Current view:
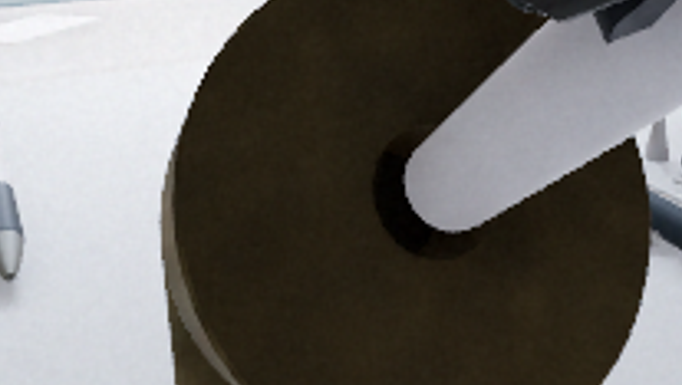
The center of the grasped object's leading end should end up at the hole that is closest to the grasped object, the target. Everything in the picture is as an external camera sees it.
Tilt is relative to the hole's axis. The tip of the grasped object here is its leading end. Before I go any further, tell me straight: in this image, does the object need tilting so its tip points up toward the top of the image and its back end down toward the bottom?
Yes
